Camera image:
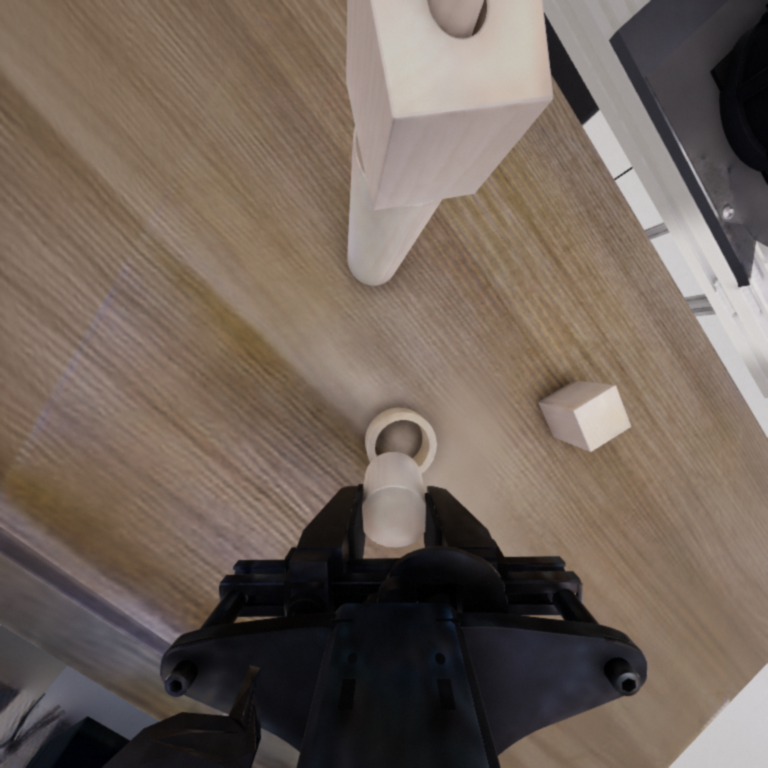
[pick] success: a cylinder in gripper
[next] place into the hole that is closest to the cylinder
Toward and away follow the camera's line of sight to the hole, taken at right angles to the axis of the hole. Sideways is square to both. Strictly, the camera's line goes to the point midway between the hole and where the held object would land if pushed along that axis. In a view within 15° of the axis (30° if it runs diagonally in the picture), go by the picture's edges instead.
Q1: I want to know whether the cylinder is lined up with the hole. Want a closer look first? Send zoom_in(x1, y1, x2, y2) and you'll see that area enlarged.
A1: zoom_in(320, 400, 470, 550)
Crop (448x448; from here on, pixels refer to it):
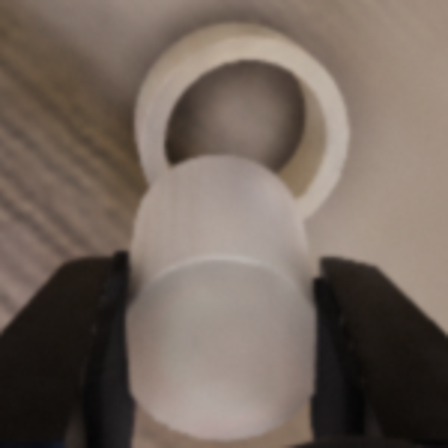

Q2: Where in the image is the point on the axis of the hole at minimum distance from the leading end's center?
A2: [269, 175]

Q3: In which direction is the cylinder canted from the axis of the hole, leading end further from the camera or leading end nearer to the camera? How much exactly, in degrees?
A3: 0°

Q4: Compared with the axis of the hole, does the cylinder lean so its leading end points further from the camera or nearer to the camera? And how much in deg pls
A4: 0°

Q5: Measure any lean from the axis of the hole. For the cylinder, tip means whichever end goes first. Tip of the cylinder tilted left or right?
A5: Right

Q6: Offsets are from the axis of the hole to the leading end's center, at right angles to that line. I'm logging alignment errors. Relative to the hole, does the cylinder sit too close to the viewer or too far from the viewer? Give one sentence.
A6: It sits too far from the viewer.

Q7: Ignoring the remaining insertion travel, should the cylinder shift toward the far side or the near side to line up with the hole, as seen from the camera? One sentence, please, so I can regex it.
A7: It should shift toward the near side.

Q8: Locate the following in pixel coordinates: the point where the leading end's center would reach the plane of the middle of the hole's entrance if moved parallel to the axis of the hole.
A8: [202, 191]

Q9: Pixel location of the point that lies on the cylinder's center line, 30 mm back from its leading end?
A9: [221, 348]

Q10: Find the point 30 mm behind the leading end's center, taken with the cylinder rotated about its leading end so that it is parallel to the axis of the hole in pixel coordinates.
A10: [258, 329]

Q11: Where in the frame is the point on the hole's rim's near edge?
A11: [210, 69]

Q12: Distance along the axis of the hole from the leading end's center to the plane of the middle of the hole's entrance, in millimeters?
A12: 17.6 mm

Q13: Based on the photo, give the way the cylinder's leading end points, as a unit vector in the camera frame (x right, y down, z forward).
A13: [0.02, -0.20, 0.98]

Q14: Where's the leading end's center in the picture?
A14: [218, 232]

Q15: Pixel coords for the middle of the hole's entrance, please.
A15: [247, 141]
